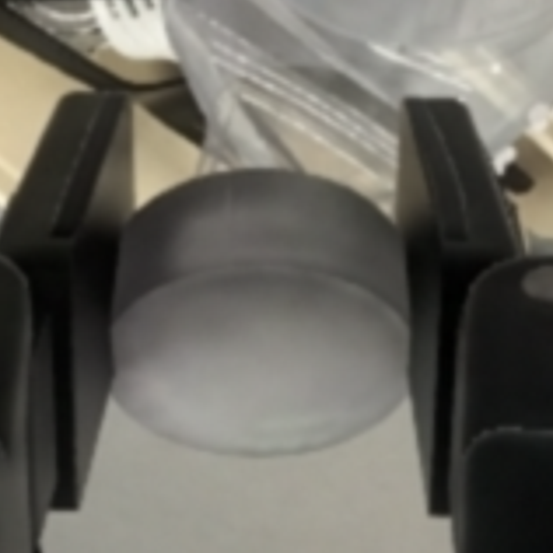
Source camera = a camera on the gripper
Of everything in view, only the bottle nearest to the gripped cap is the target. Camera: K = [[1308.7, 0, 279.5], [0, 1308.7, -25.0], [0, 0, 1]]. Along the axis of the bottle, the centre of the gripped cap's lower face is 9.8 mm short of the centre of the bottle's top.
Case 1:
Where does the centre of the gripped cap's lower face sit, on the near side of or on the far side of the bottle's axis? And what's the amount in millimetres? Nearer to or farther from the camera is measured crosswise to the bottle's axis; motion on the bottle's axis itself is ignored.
Near side, 1.5 mm
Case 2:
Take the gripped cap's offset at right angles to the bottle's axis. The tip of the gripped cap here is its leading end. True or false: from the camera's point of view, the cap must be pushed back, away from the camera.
True
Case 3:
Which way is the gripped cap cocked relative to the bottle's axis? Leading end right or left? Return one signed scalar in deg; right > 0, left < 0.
-14.7
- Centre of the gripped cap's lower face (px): [259, 267]
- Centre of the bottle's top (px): [294, 210]
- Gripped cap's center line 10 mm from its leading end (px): [259, 353]
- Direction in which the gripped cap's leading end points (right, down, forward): [-0.01, -0.62, 0.79]
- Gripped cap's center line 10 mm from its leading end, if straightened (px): [232, 349]
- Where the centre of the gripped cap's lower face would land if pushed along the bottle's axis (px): [283, 197]
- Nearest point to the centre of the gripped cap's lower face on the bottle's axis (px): [271, 281]
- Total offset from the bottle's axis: 2.1 mm
